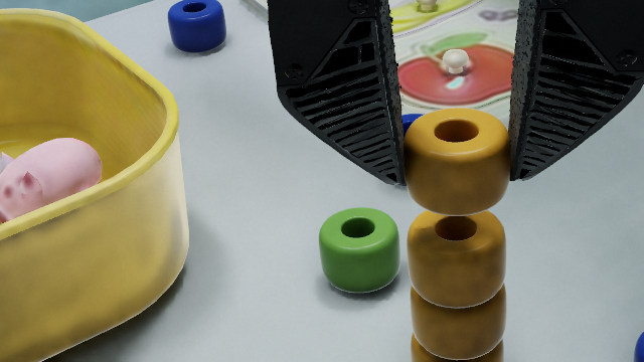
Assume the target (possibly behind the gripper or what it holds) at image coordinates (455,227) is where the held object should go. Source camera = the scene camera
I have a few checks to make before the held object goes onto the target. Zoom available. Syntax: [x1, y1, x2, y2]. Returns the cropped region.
[320, 100, 550, 330]
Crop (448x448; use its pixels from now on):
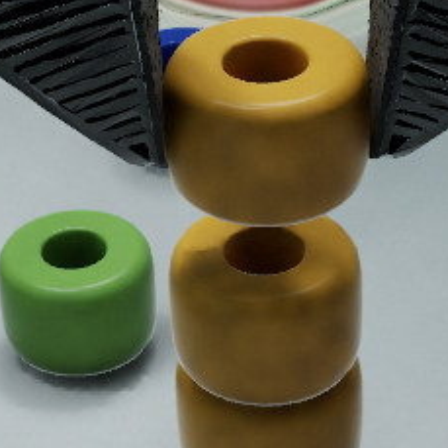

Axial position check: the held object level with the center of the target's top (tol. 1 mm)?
No

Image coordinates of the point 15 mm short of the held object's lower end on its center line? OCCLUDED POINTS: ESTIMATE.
(265, 85)

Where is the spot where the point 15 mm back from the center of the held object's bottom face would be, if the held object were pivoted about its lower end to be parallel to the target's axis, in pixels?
(264, 86)

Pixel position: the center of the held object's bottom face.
(267, 177)

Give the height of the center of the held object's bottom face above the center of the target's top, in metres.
0.0141 m

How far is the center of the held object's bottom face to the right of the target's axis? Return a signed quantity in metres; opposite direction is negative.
0.0007

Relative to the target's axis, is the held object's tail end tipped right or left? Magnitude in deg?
0 deg

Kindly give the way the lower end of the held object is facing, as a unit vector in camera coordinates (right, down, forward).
[0.08, 0.83, 0.55]

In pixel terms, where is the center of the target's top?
(264, 248)

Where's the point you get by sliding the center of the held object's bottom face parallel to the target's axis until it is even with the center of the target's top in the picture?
(269, 259)

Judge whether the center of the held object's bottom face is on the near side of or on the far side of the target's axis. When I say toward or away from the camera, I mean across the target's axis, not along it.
Near side

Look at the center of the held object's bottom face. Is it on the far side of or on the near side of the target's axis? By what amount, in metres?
Near side, 0.0025 m
